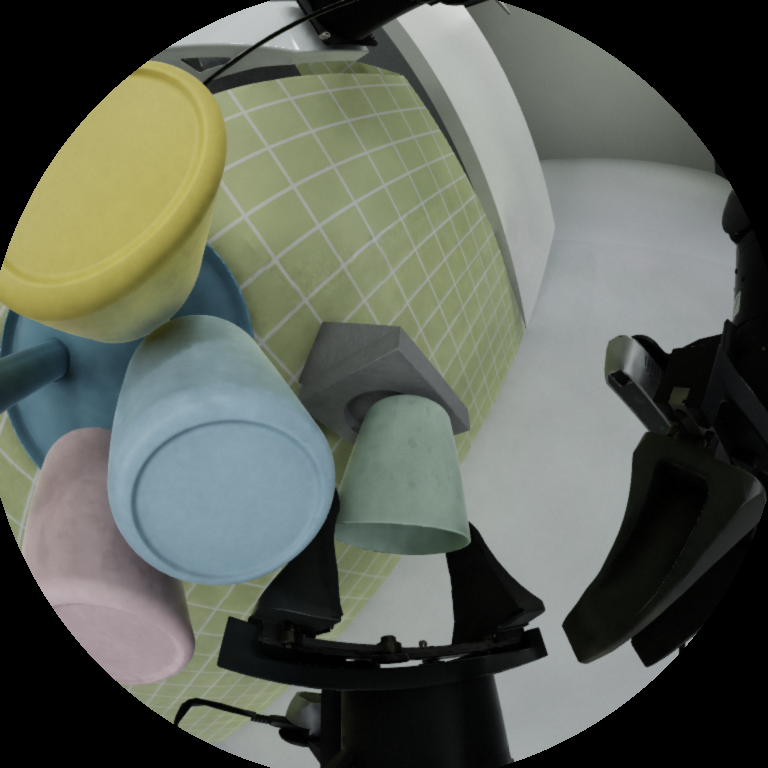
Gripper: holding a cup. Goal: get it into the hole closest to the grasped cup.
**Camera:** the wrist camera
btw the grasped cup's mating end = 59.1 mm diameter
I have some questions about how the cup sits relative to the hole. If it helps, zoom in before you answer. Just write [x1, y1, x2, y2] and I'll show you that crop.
[310, 330, 560, 580]
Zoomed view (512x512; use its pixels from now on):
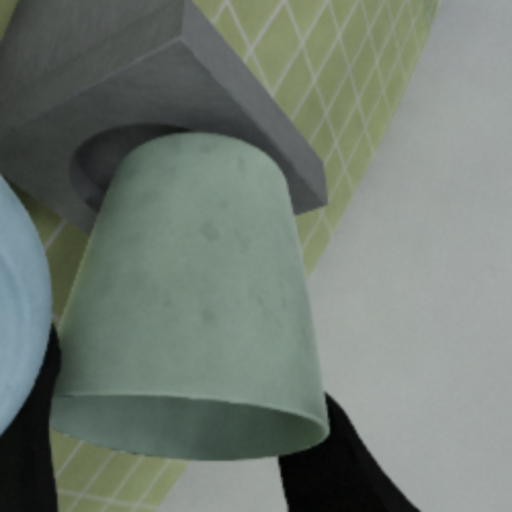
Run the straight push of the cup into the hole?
No. Shift the cup 14 mm left and 7 mm away from the camera. Then guide it straight in.
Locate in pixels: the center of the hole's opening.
[157, 184]
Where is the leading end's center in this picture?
[199, 184]
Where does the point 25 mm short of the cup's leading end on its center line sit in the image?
[195, 249]
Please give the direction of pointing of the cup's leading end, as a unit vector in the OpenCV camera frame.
[0.11, -0.71, 0.70]
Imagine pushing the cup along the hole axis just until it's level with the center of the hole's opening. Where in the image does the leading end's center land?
[200, 175]
